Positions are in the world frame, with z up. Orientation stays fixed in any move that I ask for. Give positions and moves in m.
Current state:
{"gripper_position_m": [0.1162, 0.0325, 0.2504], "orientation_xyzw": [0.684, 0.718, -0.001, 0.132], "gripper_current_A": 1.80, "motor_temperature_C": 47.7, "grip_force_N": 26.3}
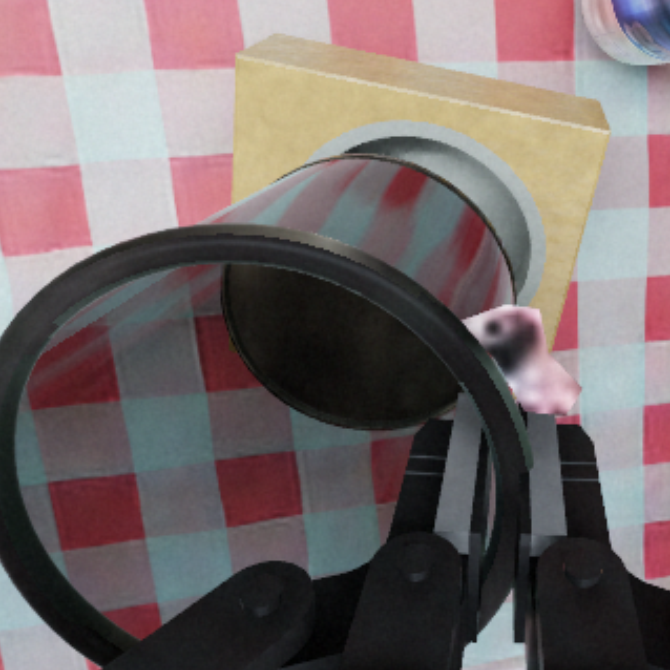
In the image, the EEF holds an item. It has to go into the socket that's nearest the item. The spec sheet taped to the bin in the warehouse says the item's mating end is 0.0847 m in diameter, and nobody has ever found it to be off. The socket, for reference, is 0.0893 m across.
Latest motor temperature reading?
47.7 C

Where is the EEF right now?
[0.1162, 0.0325, 0.2504]

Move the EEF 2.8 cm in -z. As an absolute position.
[0.1162, 0.0325, 0.2224]
